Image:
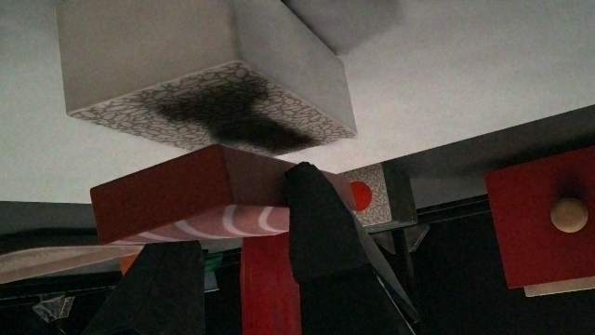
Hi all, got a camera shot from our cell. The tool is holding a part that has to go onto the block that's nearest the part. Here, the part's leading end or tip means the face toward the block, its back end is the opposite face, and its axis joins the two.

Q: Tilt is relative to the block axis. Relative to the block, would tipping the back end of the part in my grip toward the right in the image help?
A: No
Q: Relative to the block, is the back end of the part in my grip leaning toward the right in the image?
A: Yes
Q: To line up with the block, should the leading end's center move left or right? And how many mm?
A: 0.0 mm
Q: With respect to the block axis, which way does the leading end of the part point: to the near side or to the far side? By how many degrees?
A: 0°
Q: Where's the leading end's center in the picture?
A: (249, 181)
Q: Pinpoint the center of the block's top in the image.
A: (242, 135)
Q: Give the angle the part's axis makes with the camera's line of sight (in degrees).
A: 80°
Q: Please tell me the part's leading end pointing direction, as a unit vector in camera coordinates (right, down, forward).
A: [-0.25, -0.95, 0.17]
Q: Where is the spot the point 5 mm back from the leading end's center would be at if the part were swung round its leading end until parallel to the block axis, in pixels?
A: (253, 203)
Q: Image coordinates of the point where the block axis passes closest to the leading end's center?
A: (249, 181)
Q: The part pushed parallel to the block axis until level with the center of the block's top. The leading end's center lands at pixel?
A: (242, 135)
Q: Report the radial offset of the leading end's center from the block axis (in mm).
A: 0.0 mm
